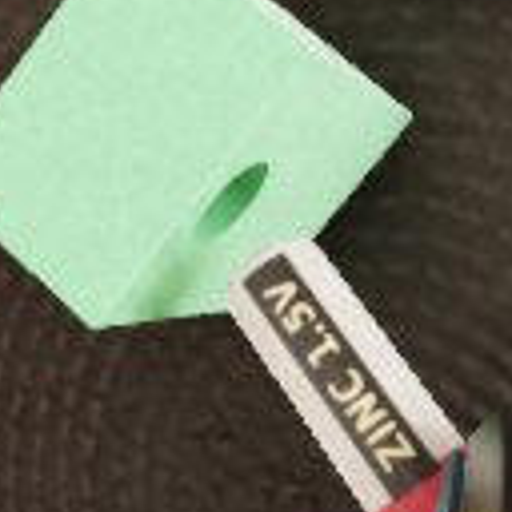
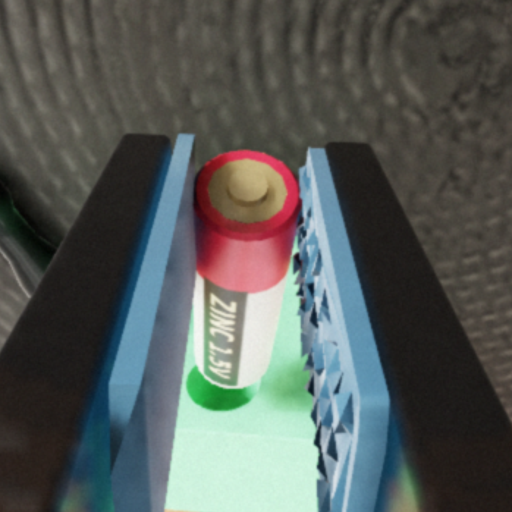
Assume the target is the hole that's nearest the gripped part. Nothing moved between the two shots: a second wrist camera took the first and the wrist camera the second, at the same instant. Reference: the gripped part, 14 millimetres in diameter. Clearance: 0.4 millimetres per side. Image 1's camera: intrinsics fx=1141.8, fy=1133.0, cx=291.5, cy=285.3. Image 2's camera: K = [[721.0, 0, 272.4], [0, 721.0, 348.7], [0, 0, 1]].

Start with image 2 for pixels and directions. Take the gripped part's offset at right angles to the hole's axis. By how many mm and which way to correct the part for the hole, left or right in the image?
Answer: 2 mm left

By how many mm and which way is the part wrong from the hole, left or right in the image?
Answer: 2 mm right

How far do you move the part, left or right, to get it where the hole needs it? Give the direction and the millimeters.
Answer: 2 mm left

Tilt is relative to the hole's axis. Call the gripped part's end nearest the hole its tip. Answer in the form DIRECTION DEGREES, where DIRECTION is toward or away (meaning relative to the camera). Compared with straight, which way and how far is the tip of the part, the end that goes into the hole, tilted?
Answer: away 18.2

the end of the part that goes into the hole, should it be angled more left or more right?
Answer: right

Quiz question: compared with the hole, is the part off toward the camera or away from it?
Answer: Toward it

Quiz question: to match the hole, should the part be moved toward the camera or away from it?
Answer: Away from it
